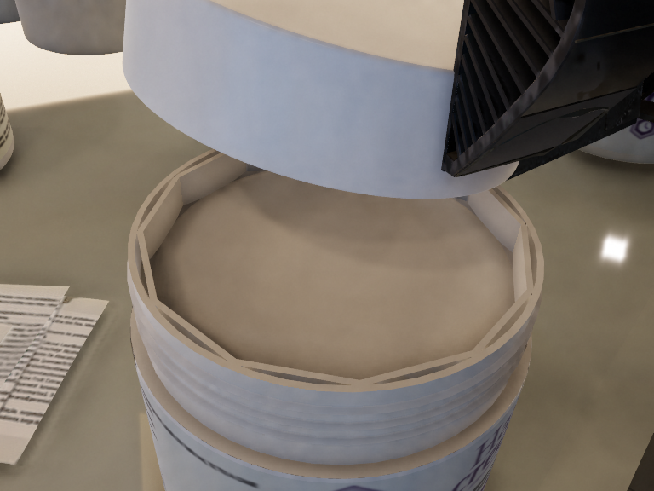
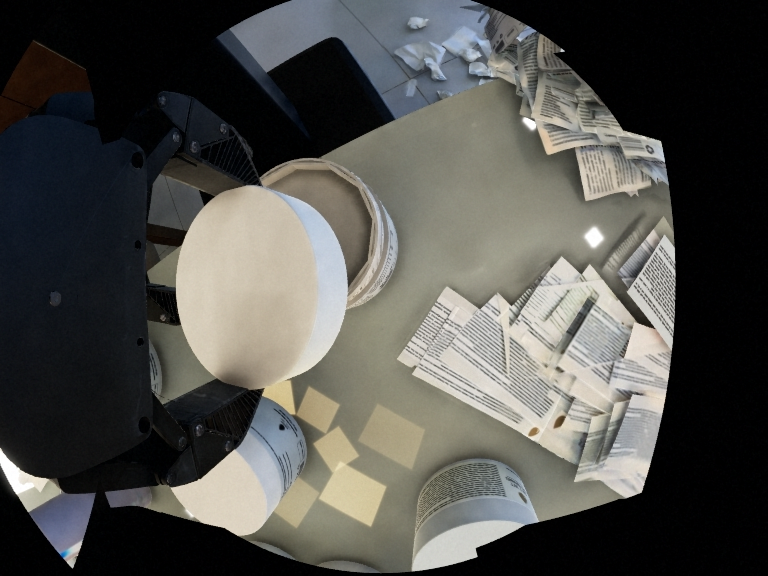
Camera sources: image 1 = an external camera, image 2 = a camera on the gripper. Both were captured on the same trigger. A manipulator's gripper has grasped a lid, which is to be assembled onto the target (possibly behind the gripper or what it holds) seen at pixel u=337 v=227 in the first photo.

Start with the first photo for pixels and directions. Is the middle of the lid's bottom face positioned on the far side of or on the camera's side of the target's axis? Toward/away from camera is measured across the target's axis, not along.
Far side

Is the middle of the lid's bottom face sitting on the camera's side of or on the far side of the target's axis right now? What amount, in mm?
33 mm to the far side

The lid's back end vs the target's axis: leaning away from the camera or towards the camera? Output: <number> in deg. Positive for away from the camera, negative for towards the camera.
6.2

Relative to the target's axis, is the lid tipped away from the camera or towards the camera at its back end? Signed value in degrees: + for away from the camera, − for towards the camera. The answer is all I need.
6.2

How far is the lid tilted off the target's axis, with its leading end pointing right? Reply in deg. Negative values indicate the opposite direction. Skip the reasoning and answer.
-11.3
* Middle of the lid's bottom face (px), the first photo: (328, 94)
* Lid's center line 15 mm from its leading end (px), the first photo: (343, 36)
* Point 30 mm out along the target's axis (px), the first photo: (344, 110)
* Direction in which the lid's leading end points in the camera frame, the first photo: [-0.24, 0.81, 0.54]
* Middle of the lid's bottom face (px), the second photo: (266, 286)
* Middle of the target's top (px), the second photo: (298, 234)
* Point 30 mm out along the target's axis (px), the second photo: (276, 226)
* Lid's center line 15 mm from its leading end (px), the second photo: (247, 287)
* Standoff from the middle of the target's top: 18 mm
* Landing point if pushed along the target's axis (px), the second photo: (279, 286)
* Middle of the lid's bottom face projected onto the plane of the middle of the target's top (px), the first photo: (325, 153)

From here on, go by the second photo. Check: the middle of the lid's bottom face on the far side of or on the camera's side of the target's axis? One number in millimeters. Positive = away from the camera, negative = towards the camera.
7

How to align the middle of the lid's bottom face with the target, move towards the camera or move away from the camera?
Towards

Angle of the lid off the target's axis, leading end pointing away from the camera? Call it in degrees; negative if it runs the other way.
-12.7

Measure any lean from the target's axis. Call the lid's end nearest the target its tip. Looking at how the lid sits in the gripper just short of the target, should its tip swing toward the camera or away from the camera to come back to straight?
Its tip should swing 12.7° away from the camera.
